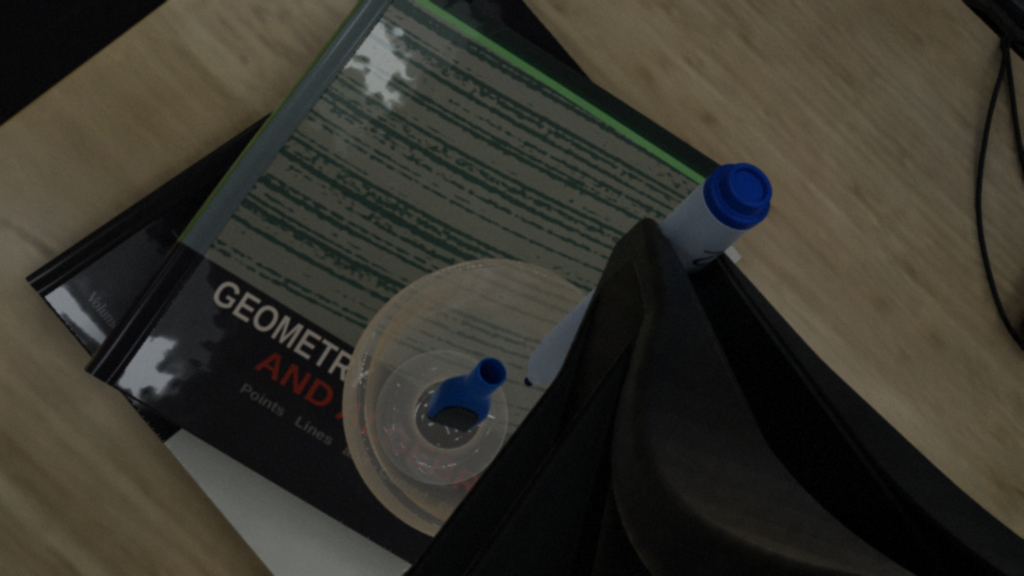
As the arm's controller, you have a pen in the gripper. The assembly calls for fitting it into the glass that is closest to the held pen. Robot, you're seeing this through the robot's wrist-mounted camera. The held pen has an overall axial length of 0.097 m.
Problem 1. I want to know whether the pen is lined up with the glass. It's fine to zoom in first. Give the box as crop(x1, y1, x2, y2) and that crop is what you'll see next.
crop(210, 116, 670, 576)
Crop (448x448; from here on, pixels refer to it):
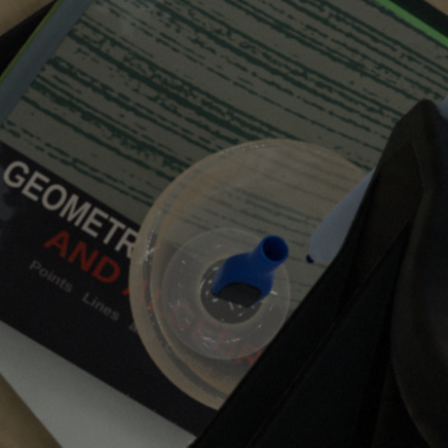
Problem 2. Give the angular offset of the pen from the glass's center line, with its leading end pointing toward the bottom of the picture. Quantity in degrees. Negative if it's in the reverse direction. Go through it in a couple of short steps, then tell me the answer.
Leading end at x=309, y=259
20 mm back along its center line: x=338, y=233
If it were straight, that would be at x=329, y=252
The difference has a component of 18.5 px toward the top of the picture
At about 4.36 px/mm, that's 18.5 / 4.36 = 4.2 mm
Its back end leans asin(4.2 / 20) = 12° that way, so its leading end points toward the bottom of the picture
=> 12
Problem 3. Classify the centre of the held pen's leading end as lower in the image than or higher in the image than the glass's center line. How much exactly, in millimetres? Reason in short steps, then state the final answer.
Leading end at x=309, y=259, glass at x=282, y=272
Gap along the axis ≈ 30.4 mm
Pushed straight in, it lands at x=285, y=268
Its miss has a component of 3.8 px toward the top of the picture
Scale that way ≈ 3.48 px/mm
Offset = 3.8 / 3.48 = 1.1 mm
=> 1.1 mm higher
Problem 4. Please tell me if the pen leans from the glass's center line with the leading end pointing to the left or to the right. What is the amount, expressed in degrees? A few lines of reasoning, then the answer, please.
Leading end at x=309, y=259
20 mm back along its center line: x=338, y=233
If it were straight, that would be at x=329, y=252
The difference has a component of 9.9 px to the right
At about 4.23 px/mm, that's 9.9 / 4.23 = 2.3 mm
Its back end leans asin(2.3 / 20) = 7° that way, so its leading end points to the left
=> 7° left
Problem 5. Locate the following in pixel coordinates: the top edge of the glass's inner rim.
x=283, y=146
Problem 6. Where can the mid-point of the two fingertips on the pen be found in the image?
x=442, y=122
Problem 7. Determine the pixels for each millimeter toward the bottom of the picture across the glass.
3.5
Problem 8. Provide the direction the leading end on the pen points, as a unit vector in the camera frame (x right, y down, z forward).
[-0.31, 0.39, 0.86]
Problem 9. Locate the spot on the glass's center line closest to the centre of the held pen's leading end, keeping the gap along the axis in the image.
x=305, y=263
